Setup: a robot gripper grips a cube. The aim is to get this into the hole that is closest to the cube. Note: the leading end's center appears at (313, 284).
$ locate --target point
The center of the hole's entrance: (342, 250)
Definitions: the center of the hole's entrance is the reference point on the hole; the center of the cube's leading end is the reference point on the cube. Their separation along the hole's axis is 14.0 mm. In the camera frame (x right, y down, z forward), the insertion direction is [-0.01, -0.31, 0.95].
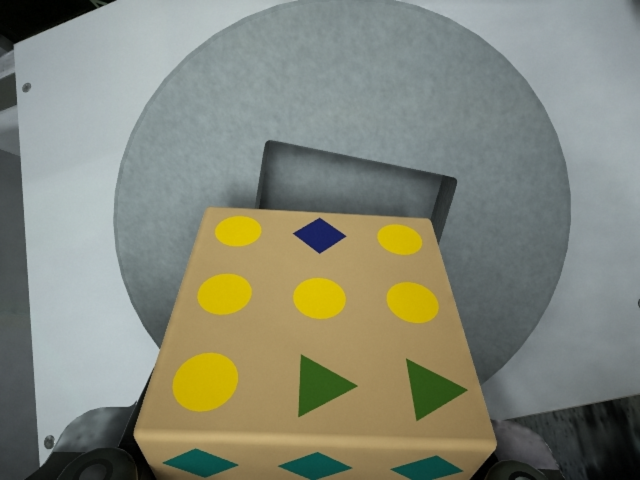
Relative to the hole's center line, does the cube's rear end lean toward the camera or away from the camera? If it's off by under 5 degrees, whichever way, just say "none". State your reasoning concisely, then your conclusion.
Leading end at (313, 284)
50 mm back along its center line: (310, 461)
If it were straight, that would be at (311, 394)
The difference has a component of 82.9 px away from the camera
At about 4.04 px/mm, that's 82.9 / 4.04 = 20.5 mm
Its rear end leans asin(20.5 / 50) = 24° that way, so its leading end points toward the camera
So: Away

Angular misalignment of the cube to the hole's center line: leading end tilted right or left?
Right

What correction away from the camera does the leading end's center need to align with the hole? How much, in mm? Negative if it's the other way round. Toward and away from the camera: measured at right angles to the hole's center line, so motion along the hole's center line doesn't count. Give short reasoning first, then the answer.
Leading end at (313, 284), hole at (342, 250)
Gap along the axis ≈ 14.0 mm
Pushed straight in, it lands at (313, 267)
Its miss has a component of 14.8 px away from the camera
Scale that way ≈ 2.84 px/mm
Offset = 14.8 / 2.84 = 5.2 mm
So: -5.2

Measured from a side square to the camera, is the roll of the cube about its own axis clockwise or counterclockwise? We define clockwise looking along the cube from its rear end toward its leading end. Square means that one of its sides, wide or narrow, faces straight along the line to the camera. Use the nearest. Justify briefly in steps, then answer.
Across its leading end, its midline runs from (216, 280) to (408, 289)
Square to the camera, that would run from (217, 283) to (409, 286)
So it's rolled about 3° clockwise
So: Clockwise

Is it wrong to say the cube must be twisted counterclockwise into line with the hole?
Yes

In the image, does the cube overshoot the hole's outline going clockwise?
No.
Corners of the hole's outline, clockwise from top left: (265, 138), (458, 178), (408, 345), (237, 316)
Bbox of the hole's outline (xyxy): [237, 138, 458, 345]
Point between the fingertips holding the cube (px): (312, 337)
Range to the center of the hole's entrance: 13.9 cm
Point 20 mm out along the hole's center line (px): (346, 274)
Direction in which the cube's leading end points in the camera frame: [0.00, -0.68, 0.74]
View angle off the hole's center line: 20 degrees
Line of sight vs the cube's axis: 49 degrees
